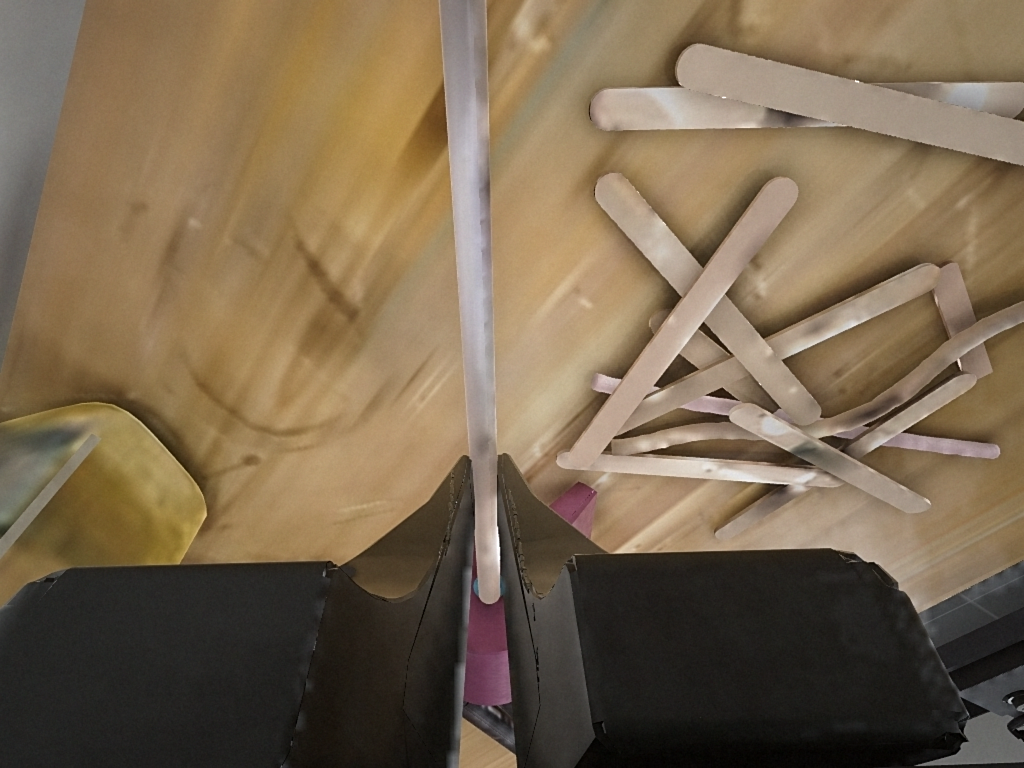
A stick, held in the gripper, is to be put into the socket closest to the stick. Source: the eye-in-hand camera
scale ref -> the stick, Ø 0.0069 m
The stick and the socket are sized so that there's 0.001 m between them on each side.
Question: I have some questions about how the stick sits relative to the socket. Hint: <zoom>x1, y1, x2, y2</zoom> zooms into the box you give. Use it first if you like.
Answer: <zoom>440, 540, 560, 660</zoom>
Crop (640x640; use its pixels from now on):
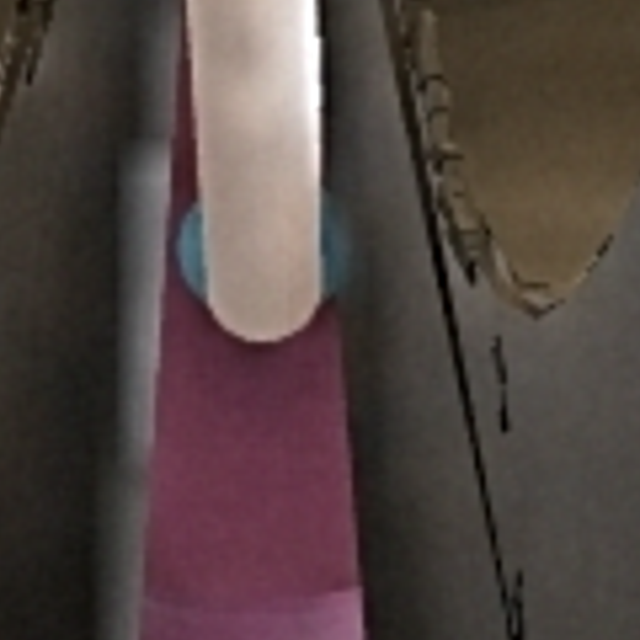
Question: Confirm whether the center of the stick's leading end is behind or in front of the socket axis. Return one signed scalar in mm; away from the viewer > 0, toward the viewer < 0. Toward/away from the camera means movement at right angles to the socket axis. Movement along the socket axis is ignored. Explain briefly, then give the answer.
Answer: Leading end at (264, 291), socket at (265, 244)
Gap along the axis ≈ 2.9 mm
Pushed straight in, it lands at (264, 317)
Its miss has a component of 73.4 px toward the viewer
Scale that way ≈ 14.37 px/mm
Offset = 73.4 / 14.37 = 5.1 mm
=> -5.1
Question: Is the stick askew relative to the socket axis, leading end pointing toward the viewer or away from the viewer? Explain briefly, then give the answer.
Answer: If it were straight, the stick would be seen about 33° from end-on
It's seen about 31° from end-on
Its tail end leans 33 - 31 = 2° toward the viewer, so its leading end points away from the viewer
=> away
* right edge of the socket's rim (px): (336, 241)
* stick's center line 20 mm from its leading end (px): (255, 99)
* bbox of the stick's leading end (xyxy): [207, 239, 321, 344]
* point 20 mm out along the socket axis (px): (261, 45)
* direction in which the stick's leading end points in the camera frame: [0.00, 0.78, 0.62]
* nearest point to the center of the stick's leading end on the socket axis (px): (264, 217)
